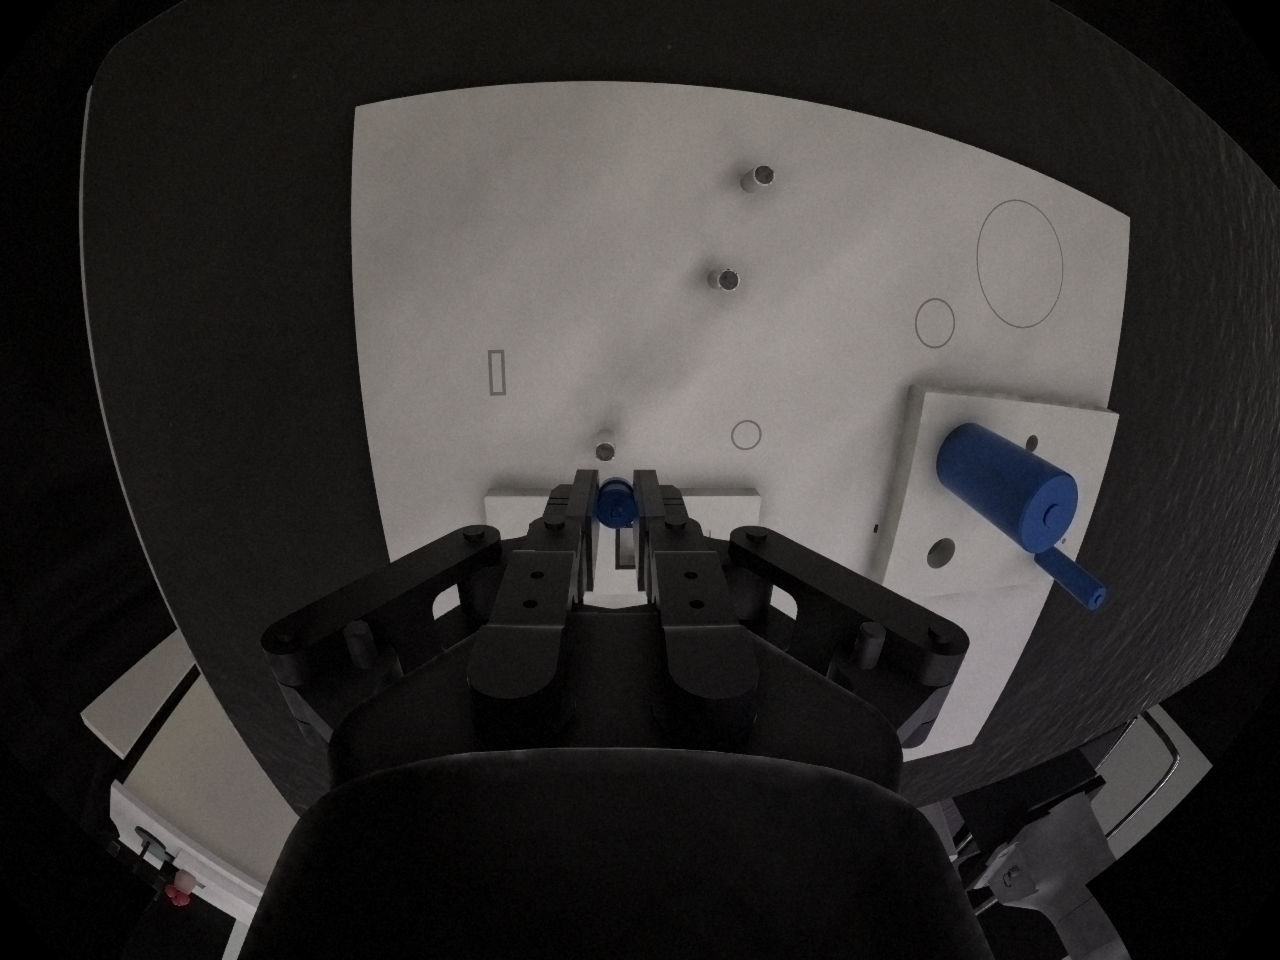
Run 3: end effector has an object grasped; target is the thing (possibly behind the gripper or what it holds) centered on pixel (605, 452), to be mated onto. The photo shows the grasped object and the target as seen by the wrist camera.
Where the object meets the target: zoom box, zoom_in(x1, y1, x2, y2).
zoom_in(550, 420, 680, 550)
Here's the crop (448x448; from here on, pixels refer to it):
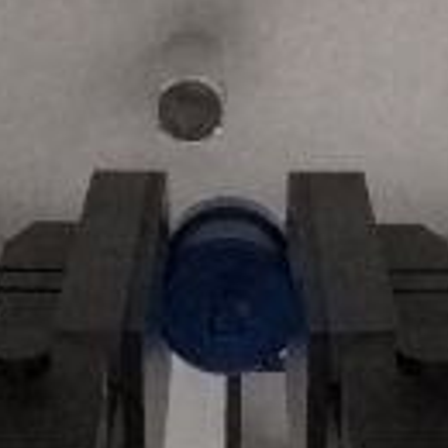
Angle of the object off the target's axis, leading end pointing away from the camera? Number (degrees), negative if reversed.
9
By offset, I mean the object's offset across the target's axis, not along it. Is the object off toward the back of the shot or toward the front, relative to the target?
Toward the back
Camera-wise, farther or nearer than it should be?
Farther
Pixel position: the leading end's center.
(228, 258)
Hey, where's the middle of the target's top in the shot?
(189, 111)
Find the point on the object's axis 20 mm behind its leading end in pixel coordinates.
(227, 323)
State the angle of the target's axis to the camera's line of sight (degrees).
19°
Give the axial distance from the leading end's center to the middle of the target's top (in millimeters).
26 mm
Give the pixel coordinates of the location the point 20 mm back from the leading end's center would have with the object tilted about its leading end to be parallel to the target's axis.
(232, 356)
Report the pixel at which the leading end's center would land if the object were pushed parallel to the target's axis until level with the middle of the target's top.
(224, 160)
